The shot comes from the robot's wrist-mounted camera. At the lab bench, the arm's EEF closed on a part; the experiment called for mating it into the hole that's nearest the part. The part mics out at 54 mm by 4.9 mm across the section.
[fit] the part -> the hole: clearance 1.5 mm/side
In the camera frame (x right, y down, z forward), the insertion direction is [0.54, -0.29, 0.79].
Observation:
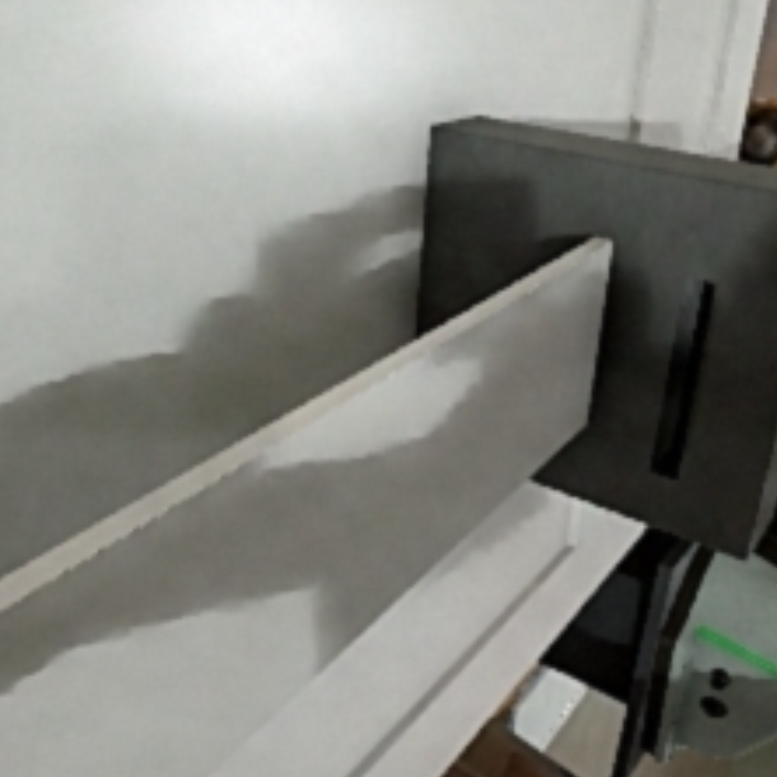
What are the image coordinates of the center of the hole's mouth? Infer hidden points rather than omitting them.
(681, 382)
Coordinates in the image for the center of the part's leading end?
(591, 334)
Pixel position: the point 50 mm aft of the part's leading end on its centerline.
(503, 401)
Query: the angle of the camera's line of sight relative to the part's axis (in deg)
30 deg
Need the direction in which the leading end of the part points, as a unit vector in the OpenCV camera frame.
[0.54, -0.32, 0.78]
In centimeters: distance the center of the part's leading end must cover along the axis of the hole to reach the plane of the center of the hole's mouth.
0.33 cm
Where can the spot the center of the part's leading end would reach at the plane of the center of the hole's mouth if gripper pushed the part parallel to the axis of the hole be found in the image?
(596, 330)
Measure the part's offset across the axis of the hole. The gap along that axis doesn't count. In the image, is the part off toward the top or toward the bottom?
Top
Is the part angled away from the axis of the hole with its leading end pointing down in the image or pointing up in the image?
Up
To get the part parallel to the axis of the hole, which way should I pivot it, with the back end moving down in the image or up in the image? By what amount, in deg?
Up, 2 deg
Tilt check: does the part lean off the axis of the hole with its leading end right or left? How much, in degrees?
0 deg
